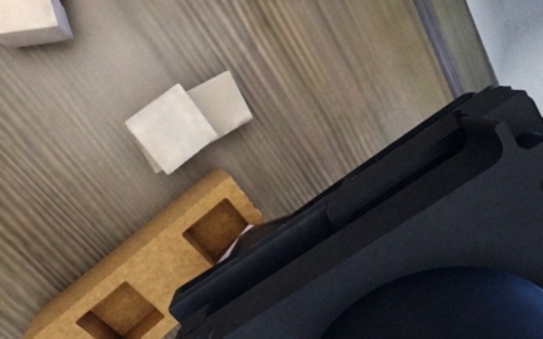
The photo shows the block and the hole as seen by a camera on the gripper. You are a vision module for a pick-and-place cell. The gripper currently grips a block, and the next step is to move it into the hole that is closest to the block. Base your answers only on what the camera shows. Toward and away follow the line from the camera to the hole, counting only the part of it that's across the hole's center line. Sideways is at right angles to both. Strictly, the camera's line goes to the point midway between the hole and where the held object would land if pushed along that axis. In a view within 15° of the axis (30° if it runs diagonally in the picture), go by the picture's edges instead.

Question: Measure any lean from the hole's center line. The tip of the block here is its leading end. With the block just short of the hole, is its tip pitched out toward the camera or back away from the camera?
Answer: Back away from the camera
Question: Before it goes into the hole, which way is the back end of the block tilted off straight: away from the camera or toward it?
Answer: The back end is tilted 7° toward the camera.
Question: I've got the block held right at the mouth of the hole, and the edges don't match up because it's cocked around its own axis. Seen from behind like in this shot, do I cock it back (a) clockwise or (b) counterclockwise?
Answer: a
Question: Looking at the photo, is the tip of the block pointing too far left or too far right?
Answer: It's pointing too far left.
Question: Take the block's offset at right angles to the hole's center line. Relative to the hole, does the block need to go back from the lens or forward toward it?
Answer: Forward toward the lens, 19.1 mm.
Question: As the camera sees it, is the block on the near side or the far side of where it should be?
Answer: the far side
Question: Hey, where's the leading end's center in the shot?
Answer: (250, 262)
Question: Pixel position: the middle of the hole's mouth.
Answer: (221, 234)
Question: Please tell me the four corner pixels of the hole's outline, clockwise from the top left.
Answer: (180, 234), (226, 196), (258, 235), (216, 271)
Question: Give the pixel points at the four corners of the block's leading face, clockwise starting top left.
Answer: (249, 223), (284, 257), (251, 301), (212, 267)
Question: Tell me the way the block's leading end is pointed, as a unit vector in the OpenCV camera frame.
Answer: [-0.45, 0.07, 0.89]
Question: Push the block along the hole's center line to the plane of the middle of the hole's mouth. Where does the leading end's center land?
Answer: (246, 256)
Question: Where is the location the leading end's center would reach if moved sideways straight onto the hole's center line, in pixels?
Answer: (224, 240)
